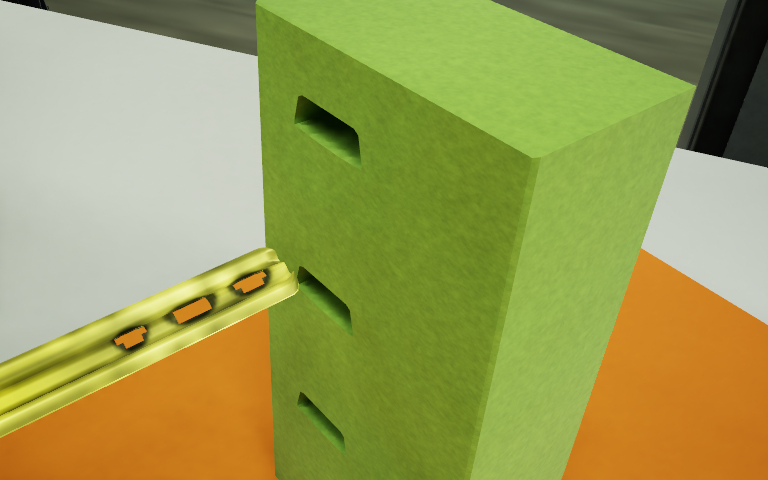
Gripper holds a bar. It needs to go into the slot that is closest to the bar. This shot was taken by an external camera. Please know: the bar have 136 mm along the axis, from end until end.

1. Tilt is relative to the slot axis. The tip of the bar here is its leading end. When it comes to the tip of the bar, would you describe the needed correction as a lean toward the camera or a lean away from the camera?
Away
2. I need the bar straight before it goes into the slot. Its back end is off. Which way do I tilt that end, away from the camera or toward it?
Toward the camera.
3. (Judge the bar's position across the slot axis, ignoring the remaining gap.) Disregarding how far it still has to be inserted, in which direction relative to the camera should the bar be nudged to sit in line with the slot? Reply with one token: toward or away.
away
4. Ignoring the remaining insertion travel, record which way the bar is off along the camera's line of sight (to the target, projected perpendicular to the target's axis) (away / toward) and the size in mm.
Toward, 9 mm
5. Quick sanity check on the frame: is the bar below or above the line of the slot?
Above
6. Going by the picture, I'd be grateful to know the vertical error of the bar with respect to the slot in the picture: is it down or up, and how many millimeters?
Up, 9 mm
